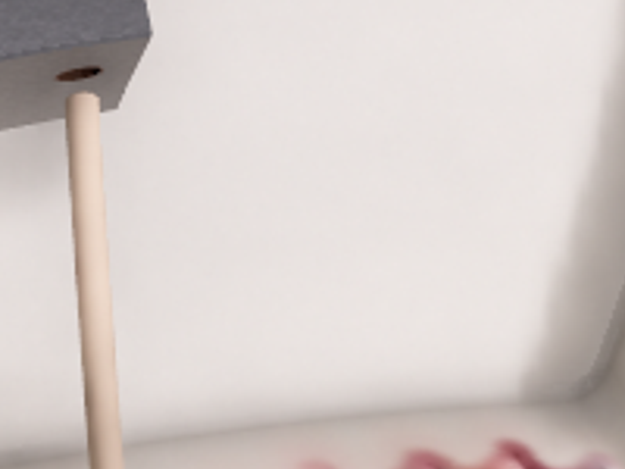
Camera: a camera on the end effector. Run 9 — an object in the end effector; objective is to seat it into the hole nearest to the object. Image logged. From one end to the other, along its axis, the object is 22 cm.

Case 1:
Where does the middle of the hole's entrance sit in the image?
[79, 74]
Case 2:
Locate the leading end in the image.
[81, 96]
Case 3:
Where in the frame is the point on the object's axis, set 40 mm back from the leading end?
[101, 404]
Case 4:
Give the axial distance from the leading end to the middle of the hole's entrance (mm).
3 mm
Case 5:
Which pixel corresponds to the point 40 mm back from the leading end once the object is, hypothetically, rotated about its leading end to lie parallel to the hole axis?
[140, 398]
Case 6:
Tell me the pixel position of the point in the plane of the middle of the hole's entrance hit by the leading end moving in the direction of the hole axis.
[76, 74]
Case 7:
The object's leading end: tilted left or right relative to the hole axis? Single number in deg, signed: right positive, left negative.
7
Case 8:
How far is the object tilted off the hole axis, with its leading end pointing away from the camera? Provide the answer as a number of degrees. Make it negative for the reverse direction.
8
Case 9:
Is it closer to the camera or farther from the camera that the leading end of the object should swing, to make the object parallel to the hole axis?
closer
